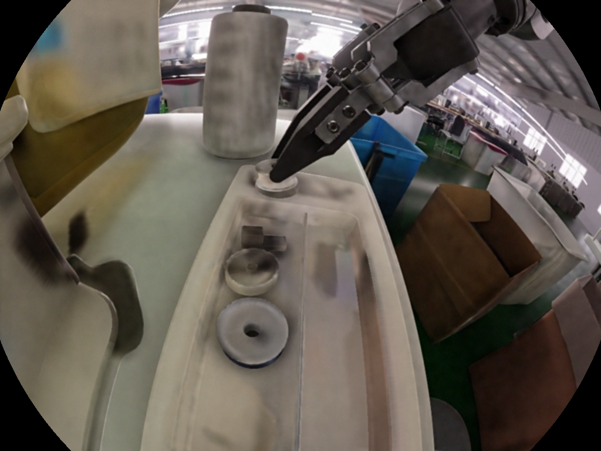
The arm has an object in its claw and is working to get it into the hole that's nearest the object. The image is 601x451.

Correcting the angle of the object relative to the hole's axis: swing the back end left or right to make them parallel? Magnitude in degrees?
8° right
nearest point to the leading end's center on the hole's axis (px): x=277, y=180
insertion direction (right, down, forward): [-0.17, 0.73, 0.66]
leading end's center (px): x=276, y=181
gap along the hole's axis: 3.6 mm
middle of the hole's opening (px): x=276, y=185
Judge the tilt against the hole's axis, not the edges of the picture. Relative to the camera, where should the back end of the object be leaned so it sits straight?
Toward the camera
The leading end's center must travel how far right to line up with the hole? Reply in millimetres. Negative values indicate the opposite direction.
0.3
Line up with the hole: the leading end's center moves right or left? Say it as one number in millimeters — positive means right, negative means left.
0.3
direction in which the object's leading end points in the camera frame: [-0.03, 0.80, 0.60]
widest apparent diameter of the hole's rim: 44 px
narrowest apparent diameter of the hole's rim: 24 px
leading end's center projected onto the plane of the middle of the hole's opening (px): x=276, y=186
